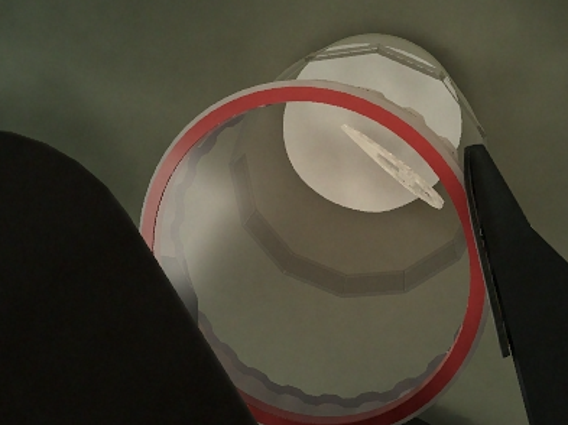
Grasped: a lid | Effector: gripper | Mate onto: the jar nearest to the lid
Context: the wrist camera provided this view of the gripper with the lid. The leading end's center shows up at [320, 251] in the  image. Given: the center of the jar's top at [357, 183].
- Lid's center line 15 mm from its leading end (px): [301, 268]
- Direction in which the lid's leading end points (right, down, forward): [0.25, -0.16, 0.96]
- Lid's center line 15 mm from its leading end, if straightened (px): [310, 279]
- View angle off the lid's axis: 23.0°

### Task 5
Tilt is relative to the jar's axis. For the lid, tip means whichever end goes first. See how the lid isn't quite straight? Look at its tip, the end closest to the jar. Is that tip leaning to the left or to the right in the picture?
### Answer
Right

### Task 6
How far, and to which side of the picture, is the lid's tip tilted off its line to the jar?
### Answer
11.0° to the right
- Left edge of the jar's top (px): [231, 145]

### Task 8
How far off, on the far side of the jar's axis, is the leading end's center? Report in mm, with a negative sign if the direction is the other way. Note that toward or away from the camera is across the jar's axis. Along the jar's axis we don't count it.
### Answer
10.9

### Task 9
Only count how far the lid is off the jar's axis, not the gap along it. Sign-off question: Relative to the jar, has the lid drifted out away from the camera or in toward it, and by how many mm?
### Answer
Out away from the camera, 10.9 mm

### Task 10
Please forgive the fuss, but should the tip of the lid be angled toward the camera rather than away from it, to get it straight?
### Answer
Yes

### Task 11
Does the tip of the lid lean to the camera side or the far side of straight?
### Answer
It leans to the far side, by 7.2°.

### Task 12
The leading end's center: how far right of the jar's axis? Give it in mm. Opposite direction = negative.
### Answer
-4.6

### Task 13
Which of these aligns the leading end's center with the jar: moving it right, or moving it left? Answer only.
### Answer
Right
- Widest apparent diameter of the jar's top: 262 px
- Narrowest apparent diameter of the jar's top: 245 px
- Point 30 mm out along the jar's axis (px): [348, 221]
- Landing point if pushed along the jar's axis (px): [333, 211]
